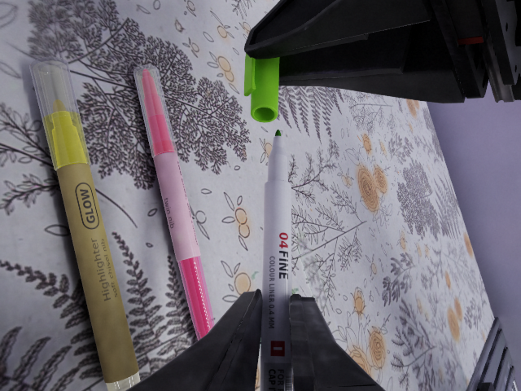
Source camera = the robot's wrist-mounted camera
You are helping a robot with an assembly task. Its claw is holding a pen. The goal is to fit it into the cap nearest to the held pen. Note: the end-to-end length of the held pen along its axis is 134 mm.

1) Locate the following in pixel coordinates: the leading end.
(278, 129)
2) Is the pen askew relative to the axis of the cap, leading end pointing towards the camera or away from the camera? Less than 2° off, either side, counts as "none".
towards
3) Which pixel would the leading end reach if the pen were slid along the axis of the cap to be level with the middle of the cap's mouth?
(278, 114)
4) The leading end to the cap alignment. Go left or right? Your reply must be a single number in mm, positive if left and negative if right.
6
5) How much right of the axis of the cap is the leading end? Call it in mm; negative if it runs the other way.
6
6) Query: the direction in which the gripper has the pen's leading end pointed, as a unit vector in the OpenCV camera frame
[0.02, -0.93, 0.35]
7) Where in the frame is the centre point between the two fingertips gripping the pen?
(274, 292)
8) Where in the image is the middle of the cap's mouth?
(264, 114)
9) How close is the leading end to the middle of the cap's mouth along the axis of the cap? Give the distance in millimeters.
7 mm
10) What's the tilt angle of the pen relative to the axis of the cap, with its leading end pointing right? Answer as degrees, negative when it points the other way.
-0.7
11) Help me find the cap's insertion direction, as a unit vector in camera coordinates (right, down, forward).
[0.03, -0.88, 0.47]
